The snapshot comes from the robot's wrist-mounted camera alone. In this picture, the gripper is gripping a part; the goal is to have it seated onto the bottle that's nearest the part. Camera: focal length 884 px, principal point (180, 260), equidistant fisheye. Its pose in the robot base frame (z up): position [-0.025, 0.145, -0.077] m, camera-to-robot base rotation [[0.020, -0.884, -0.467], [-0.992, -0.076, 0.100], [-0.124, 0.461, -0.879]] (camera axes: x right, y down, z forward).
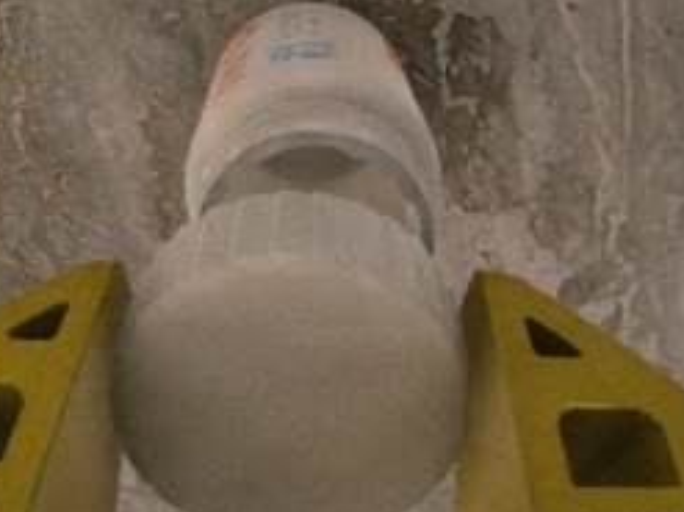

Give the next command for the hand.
Move the part 2.9 mm right and 1.9 mm toward the camera. Then push it straight on.
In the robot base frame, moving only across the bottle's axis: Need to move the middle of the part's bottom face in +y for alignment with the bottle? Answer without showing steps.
No
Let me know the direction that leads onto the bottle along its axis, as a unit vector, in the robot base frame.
[0.00, 0.00, -1.00]
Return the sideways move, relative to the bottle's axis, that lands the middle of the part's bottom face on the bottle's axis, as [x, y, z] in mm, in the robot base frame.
[2.2, -2.7, 0.0]
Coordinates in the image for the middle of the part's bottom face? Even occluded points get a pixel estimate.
(293, 343)
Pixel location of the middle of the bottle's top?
(315, 246)
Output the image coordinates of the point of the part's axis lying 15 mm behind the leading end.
(289, 417)
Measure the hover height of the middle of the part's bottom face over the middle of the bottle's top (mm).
23.3 mm
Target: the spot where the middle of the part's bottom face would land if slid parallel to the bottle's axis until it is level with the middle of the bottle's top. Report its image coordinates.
(295, 257)
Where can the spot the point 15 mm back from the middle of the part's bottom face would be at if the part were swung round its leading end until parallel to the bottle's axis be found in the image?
(291, 417)
